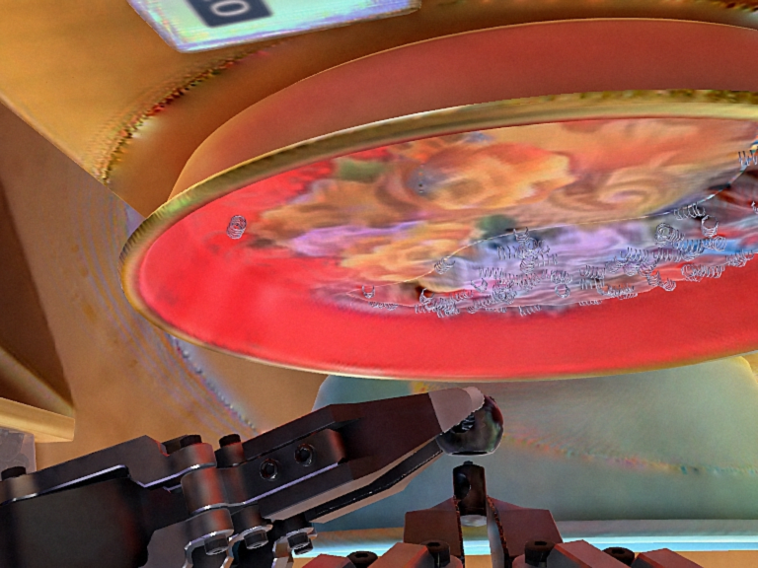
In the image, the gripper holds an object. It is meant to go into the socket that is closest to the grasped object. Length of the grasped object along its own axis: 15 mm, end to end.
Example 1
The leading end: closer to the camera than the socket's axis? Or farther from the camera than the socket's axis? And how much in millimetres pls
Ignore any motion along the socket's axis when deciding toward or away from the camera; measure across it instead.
Unclear from this view: probably between 1.0 mm closer and 9.0 mm farther. A closer look or another angle would help.
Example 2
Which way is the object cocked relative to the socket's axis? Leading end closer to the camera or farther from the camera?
farther
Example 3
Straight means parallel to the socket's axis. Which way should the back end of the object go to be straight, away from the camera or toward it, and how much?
Away from the camera, 16 degrees.
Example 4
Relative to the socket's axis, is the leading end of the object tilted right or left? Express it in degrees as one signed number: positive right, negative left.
0
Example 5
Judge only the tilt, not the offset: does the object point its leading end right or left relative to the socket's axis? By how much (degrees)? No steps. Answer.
0°
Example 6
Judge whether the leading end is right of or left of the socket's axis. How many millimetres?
left, 0.5 mm
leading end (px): (468, 462)
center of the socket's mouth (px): (469, 453)
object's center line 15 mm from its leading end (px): (471, 519)
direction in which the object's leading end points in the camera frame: [0.00, -0.84, 0.55]
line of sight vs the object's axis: 68°
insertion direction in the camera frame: [-0.02, -0.95, 0.30]
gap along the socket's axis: 2.0 mm
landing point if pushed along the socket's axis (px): (467, 454)
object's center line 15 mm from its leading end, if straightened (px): (471, 522)
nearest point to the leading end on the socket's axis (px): (470, 461)
